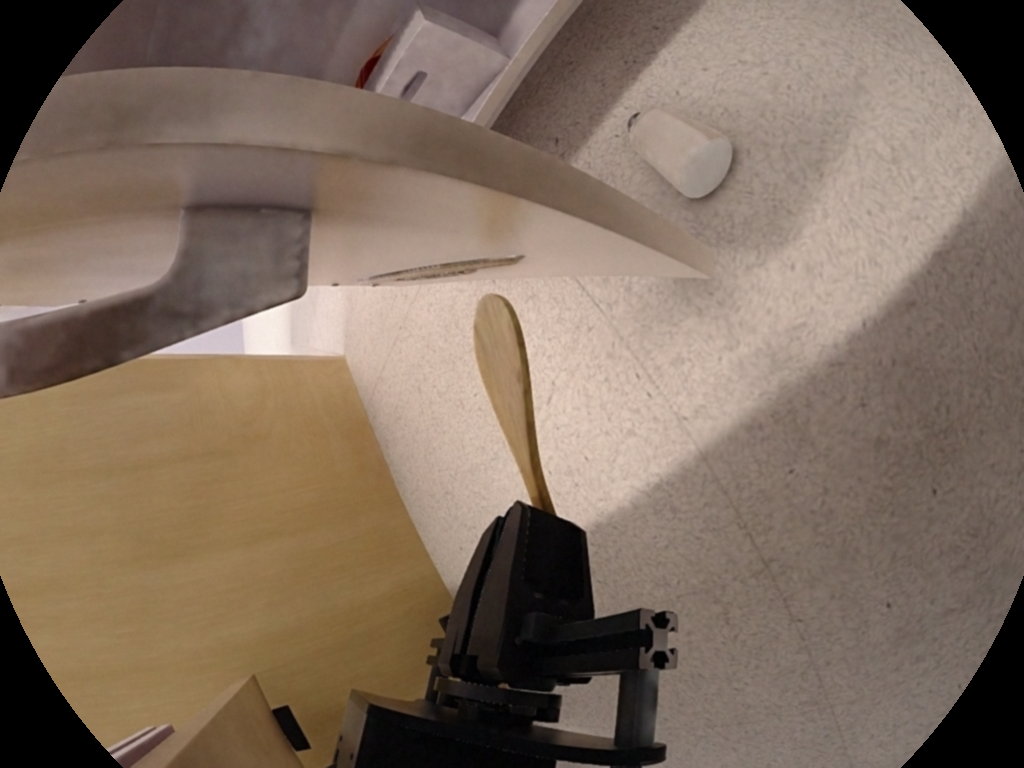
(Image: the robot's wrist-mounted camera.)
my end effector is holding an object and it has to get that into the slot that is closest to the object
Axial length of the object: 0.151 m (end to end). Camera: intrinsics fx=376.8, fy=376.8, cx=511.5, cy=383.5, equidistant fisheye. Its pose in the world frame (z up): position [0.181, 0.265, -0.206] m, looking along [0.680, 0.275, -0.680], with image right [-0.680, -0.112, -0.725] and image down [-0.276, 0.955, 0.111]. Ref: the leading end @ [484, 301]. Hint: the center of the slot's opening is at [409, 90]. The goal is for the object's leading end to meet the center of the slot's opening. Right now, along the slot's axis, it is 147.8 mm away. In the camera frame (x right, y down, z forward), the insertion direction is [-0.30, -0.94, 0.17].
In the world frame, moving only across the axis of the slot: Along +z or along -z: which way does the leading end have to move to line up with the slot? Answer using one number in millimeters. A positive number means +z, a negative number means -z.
14.5
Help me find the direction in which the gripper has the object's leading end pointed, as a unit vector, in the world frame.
[0.74, -0.62, -0.25]
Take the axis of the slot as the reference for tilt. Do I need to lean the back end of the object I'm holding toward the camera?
No.
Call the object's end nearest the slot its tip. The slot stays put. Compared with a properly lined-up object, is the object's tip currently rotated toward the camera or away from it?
The tip is rotated 21° away from the camera.
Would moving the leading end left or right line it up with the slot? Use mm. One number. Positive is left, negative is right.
4.9
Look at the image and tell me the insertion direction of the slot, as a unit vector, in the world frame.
[0.58, -0.82, 0.00]
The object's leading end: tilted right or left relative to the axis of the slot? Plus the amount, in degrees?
right, 1°
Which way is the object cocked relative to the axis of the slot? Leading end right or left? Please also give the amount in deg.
right, 1°
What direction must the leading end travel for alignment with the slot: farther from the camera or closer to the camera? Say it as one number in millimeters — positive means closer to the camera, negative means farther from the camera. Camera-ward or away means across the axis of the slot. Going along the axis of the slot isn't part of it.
16.1
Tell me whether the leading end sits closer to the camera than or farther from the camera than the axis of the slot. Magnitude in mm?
farther, 16.1 mm
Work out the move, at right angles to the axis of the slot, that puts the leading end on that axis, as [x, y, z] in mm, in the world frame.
[-7.0, -4.9, 14.5]
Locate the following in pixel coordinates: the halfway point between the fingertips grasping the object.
[528, 523]
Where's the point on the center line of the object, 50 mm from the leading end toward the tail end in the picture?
[513, 396]
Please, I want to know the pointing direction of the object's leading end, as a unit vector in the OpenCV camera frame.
[-0.25, -0.82, 0.51]
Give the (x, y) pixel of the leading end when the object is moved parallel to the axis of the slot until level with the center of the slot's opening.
[422, 106]
